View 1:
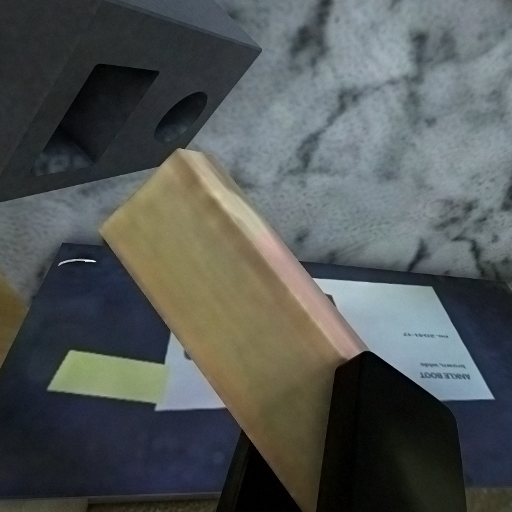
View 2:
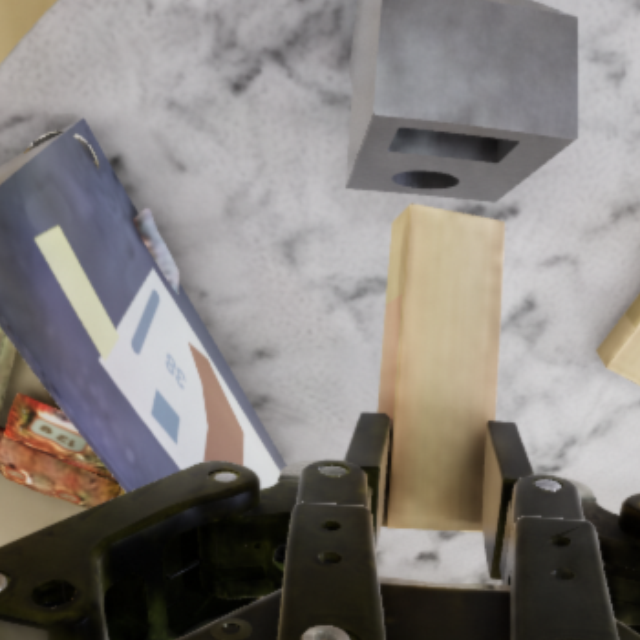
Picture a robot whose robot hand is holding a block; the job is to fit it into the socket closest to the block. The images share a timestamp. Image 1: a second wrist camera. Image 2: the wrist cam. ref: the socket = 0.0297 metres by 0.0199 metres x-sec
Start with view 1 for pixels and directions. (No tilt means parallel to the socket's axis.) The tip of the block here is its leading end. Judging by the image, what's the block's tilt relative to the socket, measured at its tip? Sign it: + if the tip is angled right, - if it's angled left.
6°
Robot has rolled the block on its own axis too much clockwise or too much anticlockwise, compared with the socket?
clockwise
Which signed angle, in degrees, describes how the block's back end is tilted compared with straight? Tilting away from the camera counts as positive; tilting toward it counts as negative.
-5°
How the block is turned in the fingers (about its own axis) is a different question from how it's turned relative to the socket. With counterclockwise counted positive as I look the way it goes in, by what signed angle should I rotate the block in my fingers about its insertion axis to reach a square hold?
18°
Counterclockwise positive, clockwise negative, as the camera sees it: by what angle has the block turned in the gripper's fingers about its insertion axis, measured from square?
-18°
